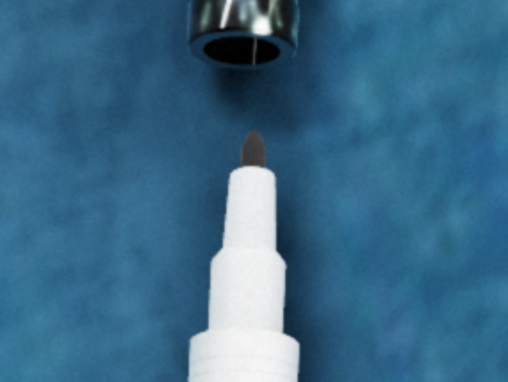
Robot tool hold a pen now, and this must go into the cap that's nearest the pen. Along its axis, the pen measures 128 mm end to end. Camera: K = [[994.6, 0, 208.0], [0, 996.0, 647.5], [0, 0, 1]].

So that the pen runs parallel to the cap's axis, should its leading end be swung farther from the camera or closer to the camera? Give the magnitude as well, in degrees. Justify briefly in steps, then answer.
If it were straight, the pen would be seen about 75° from end-on
It's seen about 64° from end-on
Its back end leans 75 - 64 = 11° closer to the camera, so its leading end points farther from the camera
Answer: closer, 11°
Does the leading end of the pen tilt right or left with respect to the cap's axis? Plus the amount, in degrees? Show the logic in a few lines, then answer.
Leading end at x=254, y=132
30 mm back along its center line: x=245, y=333
If it were straight, that would be at x=244, y=341
The difference has a component of 0.4 px right
At about 6.5 px/mm, that's 0.4 / 6.5 = 0.1 mm
Its back end leans asin(0.1 / 30) = 0° that way
Answer: 0°
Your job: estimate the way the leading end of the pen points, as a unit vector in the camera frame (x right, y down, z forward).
[0.05, -1.00, -0.02]
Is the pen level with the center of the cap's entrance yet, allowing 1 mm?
no
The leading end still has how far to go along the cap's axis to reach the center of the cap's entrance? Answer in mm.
11.7 mm
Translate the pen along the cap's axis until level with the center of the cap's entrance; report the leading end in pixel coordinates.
x=258, y=46
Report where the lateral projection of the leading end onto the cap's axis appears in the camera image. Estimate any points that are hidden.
x=237, y=136
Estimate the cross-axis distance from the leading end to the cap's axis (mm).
3.3 mm
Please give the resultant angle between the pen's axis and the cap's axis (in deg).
11°
